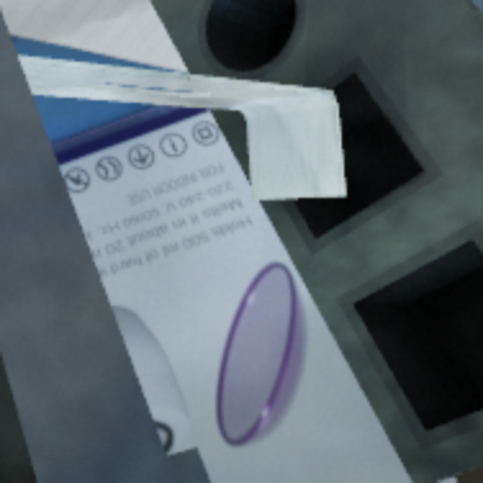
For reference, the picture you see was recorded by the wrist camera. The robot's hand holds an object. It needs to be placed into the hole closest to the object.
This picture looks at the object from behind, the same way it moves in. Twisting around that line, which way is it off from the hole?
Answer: Clockwise.
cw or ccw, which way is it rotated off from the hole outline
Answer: cw
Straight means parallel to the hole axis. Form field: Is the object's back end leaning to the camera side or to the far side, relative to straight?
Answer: The back end leans 6° to the far side.
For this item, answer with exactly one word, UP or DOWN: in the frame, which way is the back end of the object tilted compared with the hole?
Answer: DOWN
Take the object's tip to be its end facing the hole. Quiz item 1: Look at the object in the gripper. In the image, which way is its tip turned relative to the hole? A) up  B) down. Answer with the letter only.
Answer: A
